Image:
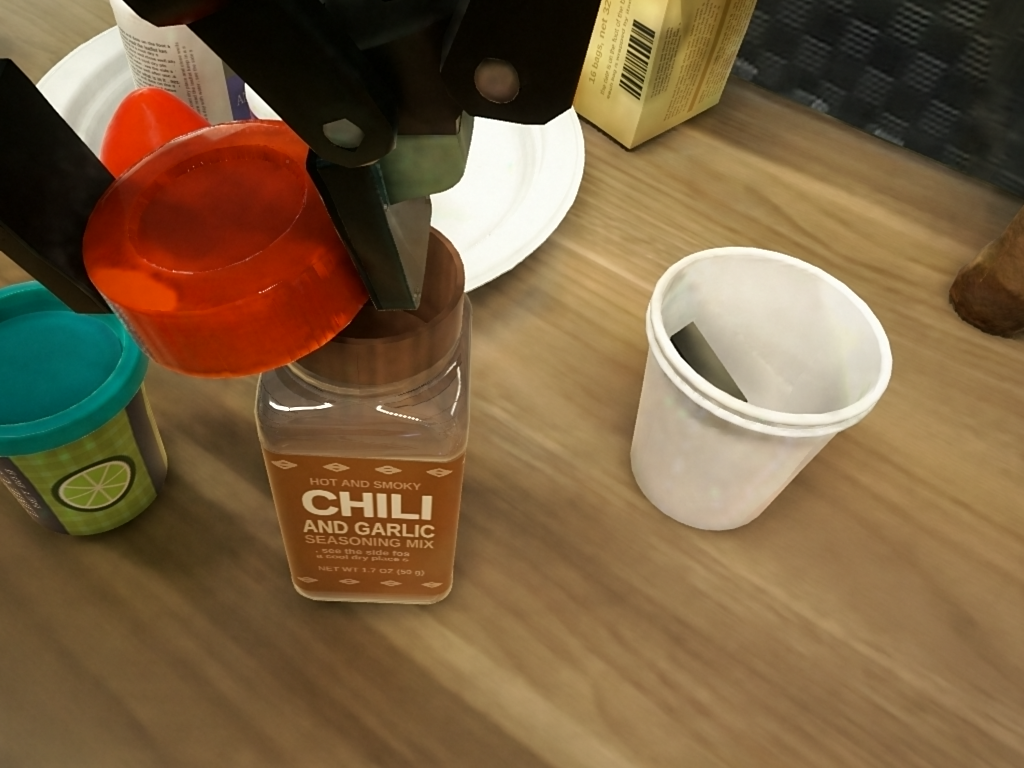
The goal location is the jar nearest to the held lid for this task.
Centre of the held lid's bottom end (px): (254, 272)
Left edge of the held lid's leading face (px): (125, 305)
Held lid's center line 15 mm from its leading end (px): (218, 206)
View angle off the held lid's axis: 48.7 degrees
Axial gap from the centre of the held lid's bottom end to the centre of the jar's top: 8.5 mm
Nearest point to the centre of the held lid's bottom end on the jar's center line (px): (365, 237)
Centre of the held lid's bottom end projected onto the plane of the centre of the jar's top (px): (261, 307)
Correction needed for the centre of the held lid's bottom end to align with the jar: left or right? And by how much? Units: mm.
Right, 19.5 mm
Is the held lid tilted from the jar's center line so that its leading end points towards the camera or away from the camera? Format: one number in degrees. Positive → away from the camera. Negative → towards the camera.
+1.2
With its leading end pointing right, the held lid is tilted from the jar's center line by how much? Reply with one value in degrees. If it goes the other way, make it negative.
+13.1
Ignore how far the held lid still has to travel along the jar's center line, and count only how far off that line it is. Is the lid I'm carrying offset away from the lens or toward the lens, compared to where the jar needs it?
It's offset toward the lens.
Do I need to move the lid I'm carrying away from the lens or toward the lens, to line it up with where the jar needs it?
I need to move it away from the lens.
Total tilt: 13.2 degrees
